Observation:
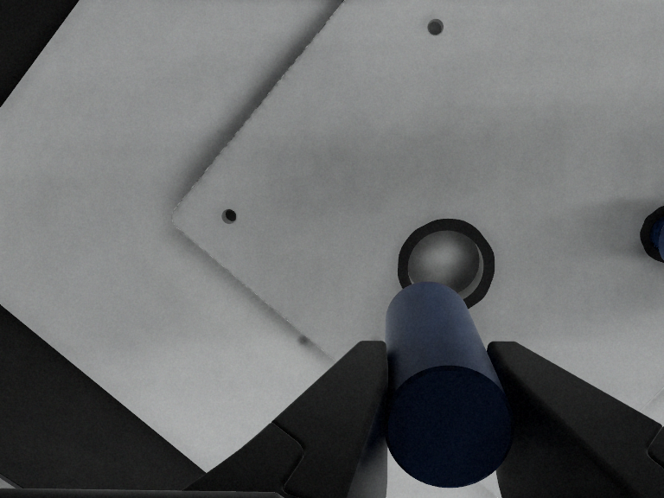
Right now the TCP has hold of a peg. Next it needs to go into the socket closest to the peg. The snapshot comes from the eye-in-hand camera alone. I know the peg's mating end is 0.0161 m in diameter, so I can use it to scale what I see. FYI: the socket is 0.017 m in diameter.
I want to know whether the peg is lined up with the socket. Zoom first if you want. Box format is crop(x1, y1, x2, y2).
crop(270, 190, 560, 480)
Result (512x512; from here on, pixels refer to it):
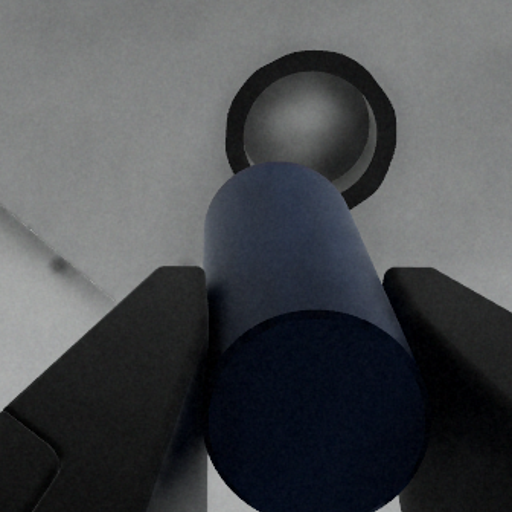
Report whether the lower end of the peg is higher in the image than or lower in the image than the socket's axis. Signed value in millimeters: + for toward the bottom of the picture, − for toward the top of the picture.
+5.1
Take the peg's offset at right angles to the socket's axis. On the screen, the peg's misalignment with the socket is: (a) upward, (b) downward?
(b) downward
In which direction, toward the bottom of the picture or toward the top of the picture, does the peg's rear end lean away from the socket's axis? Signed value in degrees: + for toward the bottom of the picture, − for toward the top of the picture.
-1
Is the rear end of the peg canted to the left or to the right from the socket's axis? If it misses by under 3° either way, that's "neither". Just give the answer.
neither
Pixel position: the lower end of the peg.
(277, 233)
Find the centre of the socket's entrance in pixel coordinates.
(310, 137)
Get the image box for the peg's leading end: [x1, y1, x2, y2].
[204, 160, 352, 304]
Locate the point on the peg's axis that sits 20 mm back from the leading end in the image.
(289, 288)
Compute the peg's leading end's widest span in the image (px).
149 px
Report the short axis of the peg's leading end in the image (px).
143 px
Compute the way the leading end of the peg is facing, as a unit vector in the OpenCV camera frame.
[0.08, -0.16, 0.98]
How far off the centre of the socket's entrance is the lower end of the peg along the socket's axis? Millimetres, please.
Unclear when looking along the axis: about 24 to 42 mm. A side view would settle it.
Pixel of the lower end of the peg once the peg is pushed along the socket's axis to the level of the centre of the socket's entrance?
(263, 175)
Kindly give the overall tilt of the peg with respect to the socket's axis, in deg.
1°
